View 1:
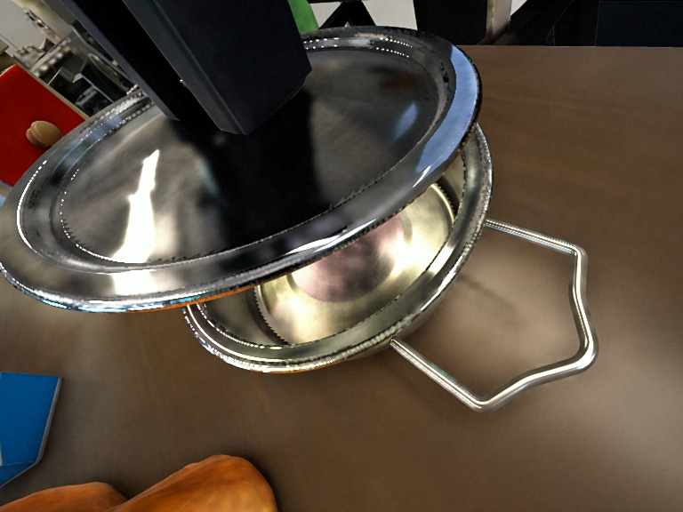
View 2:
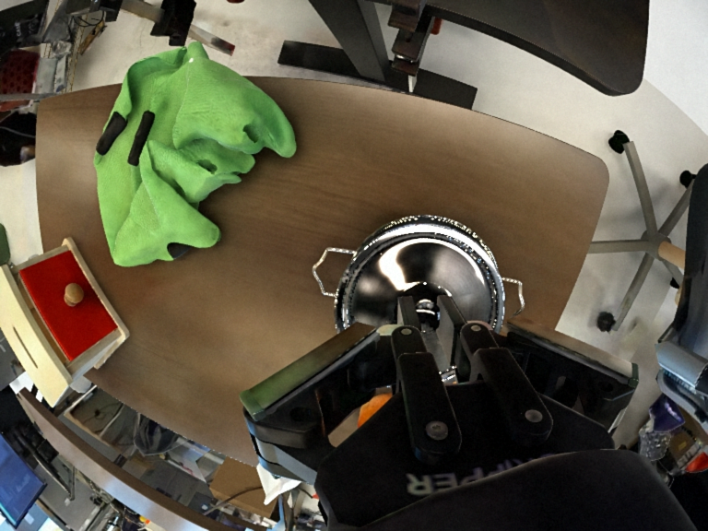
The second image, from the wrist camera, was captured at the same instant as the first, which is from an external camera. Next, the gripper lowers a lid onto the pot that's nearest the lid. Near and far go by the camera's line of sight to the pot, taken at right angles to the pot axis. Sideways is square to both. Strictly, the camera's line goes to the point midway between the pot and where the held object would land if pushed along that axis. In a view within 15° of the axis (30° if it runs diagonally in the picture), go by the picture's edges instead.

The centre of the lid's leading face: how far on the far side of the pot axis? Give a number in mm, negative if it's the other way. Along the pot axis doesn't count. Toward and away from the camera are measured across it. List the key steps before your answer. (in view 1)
View 1: leading end at (245, 121), pot at (303, 193)
View 2: leading end at (422, 311), pot at (423, 293)
Let g be the gap along the axis, d the offset away from view 1's camera, and s the offset to the right in view 1
s ≈ -0.2 mm
In view 1 it looks 20.6 mm out along the axis: 0.8 g + 0.6 d = 20.6
In view 2 it looks -1.3 mm across the axis (right is positive): -0.84 d + 0.54 s = -1.3
Solving: g = 24.7 mm, d = 1.4 mm
=> 1.4

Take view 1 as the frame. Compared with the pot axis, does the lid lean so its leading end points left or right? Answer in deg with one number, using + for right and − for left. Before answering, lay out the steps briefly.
Leading end at (245, 121)
10 mm back along its center line: (222, 71)
If it were straight, that would be at (212, 78)
The difference has a component of 12.3 px right
At about 4.96 px/mm, that's 12.3 / 4.96 = 2.5 mm
Its back end leans asin(2.5 / 10) = 14° that way, so its leading end points left
=> -14
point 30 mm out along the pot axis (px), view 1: (231, 100)
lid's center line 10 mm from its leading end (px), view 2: (425, 317)
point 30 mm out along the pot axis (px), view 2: (425, 317)
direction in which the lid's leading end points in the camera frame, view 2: [0.05, -0.13, 0.99]
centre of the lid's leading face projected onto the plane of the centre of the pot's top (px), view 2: (420, 293)
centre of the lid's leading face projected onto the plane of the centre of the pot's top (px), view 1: (300, 191)

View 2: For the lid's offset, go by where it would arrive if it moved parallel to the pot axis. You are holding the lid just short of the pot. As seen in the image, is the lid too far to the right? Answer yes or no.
No

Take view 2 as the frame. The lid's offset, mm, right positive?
-1.3 mm

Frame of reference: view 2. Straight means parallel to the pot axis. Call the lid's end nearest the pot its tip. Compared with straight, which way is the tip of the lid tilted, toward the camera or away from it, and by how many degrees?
Away from the camera, 12°

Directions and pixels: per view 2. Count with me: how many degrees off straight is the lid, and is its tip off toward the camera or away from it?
12 degrees, away from the camera.
